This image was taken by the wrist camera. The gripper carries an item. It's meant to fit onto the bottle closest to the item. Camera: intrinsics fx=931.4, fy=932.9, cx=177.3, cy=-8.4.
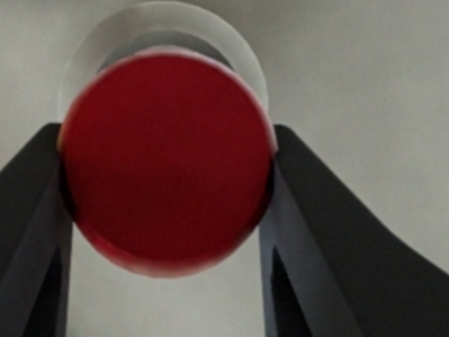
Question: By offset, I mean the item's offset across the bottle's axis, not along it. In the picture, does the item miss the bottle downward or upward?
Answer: It misses downward in the picture.

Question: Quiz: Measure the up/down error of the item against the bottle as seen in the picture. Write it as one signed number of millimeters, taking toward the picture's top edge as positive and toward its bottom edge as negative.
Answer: -7.6 mm

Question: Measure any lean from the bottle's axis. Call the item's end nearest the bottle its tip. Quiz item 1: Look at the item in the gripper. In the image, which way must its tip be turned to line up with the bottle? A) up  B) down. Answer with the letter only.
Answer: A

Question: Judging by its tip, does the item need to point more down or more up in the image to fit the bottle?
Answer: up

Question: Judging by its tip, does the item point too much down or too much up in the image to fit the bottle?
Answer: down
